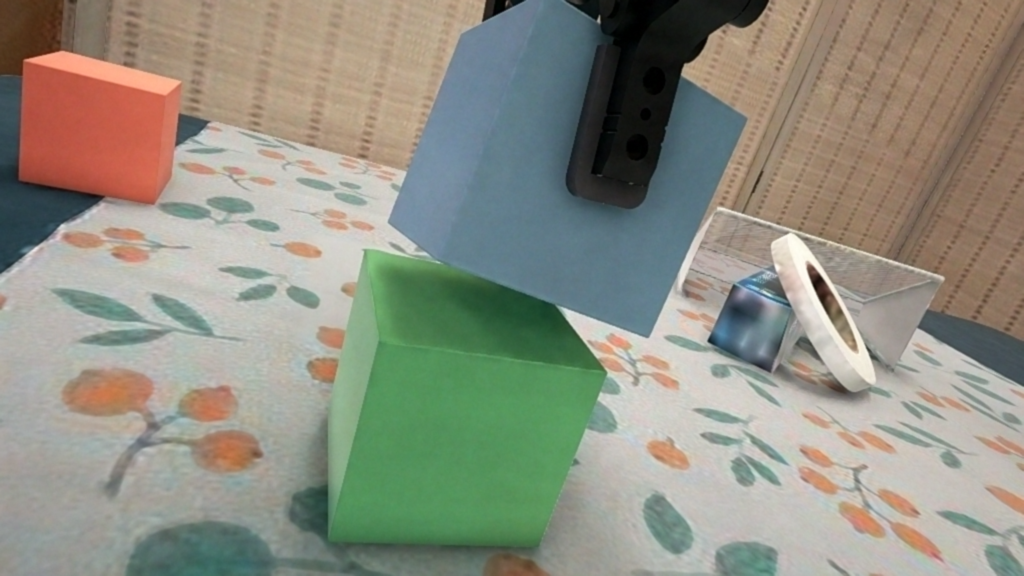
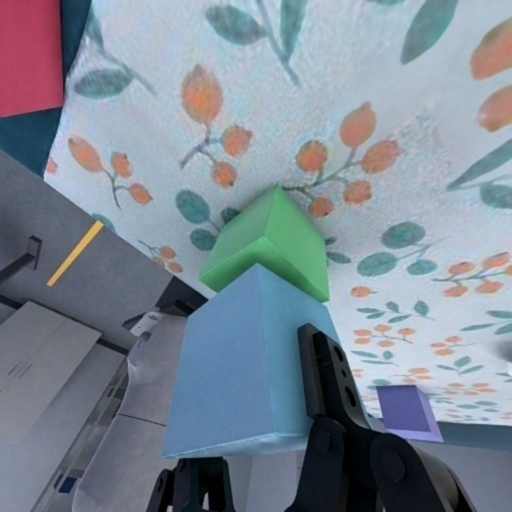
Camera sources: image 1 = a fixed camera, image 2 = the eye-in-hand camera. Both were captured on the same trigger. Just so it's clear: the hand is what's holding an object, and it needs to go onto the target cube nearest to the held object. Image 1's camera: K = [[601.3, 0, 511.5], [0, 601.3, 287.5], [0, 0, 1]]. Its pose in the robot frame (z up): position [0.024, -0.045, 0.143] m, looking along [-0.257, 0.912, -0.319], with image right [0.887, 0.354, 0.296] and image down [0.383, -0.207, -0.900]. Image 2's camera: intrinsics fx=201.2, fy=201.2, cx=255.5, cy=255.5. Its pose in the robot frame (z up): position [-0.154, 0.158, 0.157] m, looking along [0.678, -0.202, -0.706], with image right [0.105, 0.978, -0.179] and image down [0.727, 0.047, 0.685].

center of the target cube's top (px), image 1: [476, 304]
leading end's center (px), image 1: [507, 276]
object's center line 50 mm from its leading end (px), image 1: [567, 130]
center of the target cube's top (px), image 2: [260, 289]
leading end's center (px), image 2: [258, 311]
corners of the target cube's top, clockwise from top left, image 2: [195, 279], [263, 235], [331, 301], [259, 323]
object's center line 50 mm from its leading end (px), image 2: [266, 395]
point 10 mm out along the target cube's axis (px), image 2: [258, 301]
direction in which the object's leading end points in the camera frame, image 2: [-0.07, -0.68, 0.73]
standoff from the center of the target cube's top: 13 mm
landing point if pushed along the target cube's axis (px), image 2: [261, 295]
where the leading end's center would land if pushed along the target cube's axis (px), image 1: [495, 312]
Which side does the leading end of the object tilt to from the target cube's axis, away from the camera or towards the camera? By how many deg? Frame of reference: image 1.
towards, 13.5 degrees
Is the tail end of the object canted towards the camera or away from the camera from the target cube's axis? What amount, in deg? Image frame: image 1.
away, 13.5 degrees
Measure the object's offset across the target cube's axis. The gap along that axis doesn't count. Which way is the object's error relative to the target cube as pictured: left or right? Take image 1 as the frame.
Right
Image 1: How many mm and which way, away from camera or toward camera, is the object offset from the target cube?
2 mm toward the camera.
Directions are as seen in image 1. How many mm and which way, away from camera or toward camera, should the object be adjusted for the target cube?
2 mm away from the camera.
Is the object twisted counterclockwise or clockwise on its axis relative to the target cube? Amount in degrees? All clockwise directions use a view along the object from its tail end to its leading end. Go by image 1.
counterclockwise, 2.3 degrees
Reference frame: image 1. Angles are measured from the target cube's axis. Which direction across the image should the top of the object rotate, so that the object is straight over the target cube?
Left
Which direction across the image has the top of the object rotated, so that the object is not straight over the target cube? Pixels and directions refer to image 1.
Right
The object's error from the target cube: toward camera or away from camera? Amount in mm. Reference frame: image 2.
Away from camera, 7 mm.
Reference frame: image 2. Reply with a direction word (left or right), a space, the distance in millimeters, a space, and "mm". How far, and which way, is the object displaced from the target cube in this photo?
right 1 mm
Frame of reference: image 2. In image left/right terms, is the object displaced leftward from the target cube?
No
